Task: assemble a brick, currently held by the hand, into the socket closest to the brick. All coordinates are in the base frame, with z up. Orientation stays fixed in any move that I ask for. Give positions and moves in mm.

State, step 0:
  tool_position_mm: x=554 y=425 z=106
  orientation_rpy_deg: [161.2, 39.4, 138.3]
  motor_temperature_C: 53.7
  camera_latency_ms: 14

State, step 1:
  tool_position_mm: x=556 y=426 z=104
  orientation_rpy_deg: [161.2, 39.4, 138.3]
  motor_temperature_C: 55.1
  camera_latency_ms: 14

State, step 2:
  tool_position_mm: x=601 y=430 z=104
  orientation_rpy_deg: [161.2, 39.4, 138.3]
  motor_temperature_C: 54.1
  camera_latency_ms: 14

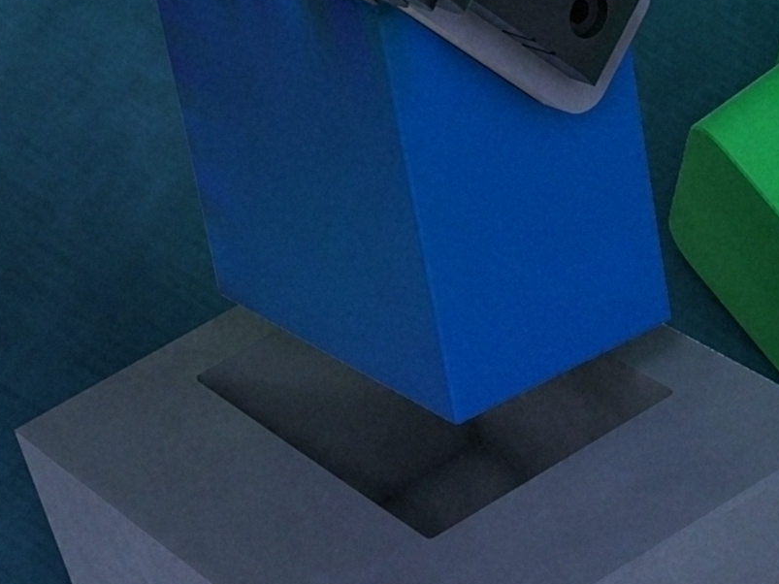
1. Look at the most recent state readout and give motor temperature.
54.1 C
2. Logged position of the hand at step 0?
x=554 y=425 z=106
